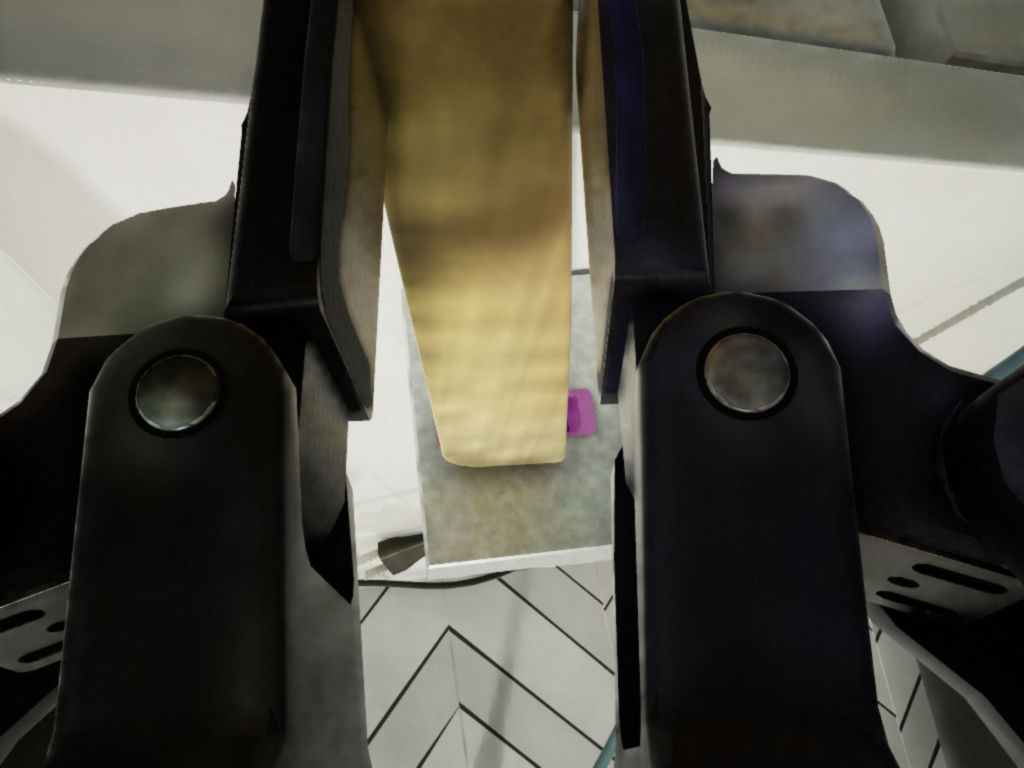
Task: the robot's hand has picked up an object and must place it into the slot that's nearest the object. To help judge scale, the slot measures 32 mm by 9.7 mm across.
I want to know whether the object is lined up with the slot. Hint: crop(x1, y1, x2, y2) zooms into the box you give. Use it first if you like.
crop(390, 280, 640, 530)
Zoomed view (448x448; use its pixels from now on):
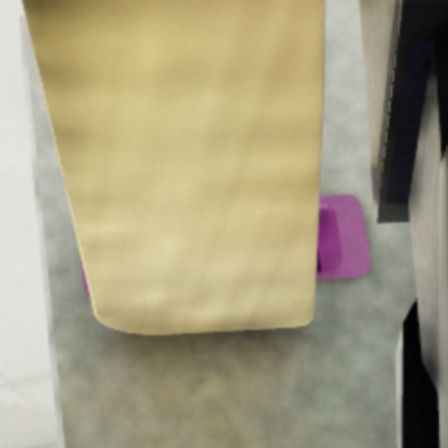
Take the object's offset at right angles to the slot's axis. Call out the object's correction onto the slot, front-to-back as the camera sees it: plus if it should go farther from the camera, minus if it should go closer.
+10 mm
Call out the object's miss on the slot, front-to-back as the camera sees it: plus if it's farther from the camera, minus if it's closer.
-10 mm
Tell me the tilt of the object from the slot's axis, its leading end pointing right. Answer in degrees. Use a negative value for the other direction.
5
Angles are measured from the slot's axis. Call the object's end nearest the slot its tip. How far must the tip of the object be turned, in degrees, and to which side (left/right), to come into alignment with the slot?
5 degrees, left
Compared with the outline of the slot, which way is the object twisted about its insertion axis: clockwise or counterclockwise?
It's twisted clockwise.
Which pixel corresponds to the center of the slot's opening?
(225, 247)
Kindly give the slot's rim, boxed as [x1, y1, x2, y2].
[105, 203, 344, 292]
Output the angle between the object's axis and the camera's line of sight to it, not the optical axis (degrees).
15°
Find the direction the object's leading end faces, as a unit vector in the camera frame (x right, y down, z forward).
[0.00, 0.33, 0.94]
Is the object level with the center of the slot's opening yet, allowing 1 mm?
yes
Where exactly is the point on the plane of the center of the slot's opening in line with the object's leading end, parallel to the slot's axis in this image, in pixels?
(202, 313)
